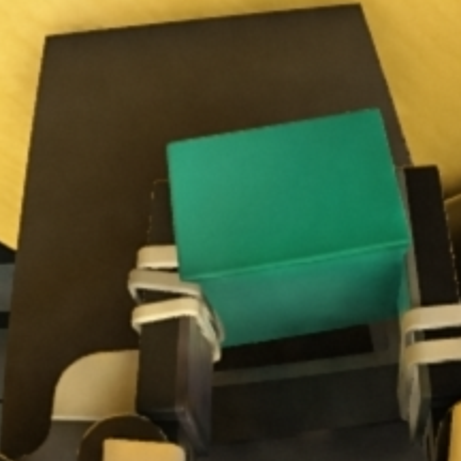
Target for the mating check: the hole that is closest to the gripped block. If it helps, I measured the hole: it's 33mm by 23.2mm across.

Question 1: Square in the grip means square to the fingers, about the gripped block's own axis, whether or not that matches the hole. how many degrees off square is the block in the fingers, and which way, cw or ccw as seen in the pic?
6° ccw
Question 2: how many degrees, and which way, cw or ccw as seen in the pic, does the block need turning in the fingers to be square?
6° cw
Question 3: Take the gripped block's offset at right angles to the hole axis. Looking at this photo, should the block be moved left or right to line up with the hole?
It should be moved left.
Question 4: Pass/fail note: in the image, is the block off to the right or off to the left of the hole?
Off to the right
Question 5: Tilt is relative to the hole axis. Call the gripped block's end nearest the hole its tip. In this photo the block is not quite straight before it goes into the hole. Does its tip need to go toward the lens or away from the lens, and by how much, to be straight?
Toward the lens, 15°
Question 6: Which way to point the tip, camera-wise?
Toward the camera.
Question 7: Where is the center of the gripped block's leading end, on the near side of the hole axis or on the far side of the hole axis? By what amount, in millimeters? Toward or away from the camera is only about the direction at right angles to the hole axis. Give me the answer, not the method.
2.3 mm to the far side
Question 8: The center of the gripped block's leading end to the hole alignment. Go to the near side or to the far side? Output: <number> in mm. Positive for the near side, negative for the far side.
2.3
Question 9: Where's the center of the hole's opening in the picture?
(288, 307)
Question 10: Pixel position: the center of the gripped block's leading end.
(298, 275)
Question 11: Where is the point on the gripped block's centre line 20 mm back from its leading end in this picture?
(289, 230)
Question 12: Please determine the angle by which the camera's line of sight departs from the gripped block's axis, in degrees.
21
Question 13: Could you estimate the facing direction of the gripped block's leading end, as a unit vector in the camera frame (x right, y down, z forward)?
[0.08, 0.55, 0.83]
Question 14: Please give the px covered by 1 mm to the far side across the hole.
4.6
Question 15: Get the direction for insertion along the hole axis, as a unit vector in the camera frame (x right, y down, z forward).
[0.03, 0.75, 0.66]
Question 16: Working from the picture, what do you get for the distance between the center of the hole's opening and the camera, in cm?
15.3 cm
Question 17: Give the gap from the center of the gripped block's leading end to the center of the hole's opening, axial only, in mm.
6.9
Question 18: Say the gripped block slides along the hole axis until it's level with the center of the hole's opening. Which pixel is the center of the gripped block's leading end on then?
(299, 296)
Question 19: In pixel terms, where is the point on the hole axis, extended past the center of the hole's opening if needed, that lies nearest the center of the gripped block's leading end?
(287, 286)
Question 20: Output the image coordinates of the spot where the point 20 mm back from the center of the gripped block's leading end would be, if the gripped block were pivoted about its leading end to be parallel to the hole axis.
(296, 202)
